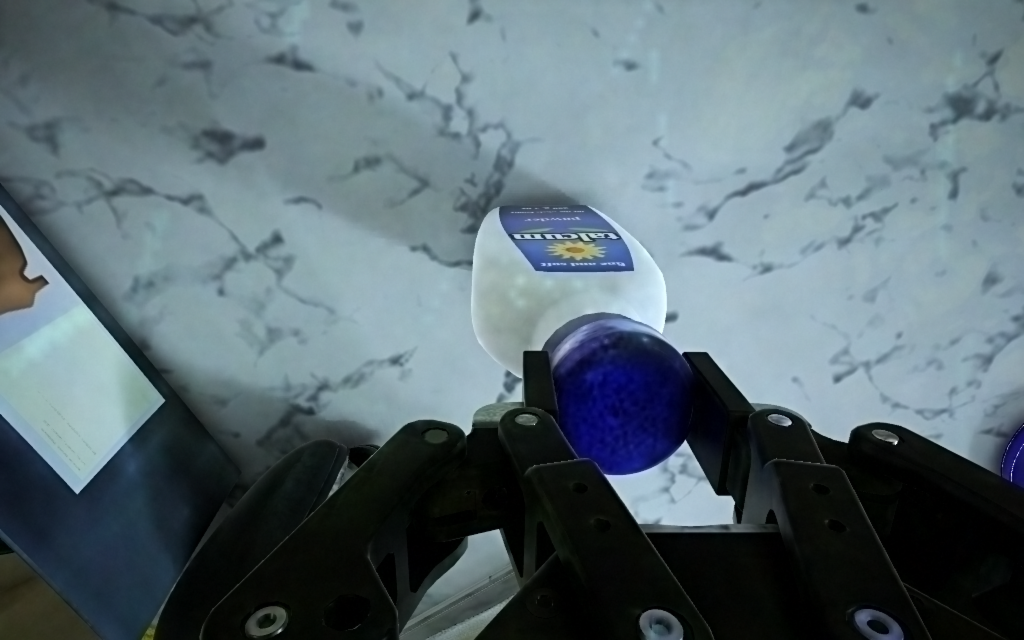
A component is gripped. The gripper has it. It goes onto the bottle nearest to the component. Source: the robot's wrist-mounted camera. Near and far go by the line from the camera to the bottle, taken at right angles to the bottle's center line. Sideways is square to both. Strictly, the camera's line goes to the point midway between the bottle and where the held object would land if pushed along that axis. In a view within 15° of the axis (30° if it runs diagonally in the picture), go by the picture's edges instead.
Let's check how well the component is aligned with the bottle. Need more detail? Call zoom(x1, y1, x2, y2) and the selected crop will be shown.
zoom(480, 250, 700, 470)
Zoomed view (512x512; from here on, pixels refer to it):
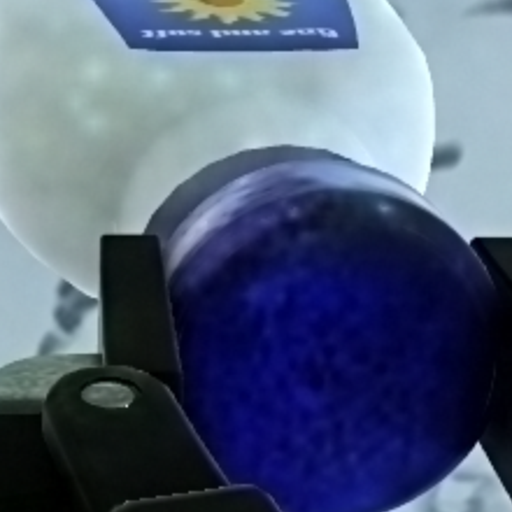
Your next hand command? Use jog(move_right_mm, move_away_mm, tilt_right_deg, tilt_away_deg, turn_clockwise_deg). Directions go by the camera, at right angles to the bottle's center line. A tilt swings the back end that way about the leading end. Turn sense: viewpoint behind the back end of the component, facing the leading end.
jog(-1.9, -2.4, 0, 8, 0)
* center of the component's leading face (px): x=308, y=317
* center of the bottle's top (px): x=273, y=280
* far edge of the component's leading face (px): x=371, y=454
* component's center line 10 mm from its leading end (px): x=324, y=349
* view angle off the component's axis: 24 degrees
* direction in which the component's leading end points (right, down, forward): [-0.02, -0.26, 0.97]
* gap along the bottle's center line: 7 mm
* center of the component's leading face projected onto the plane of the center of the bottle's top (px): x=294, y=289
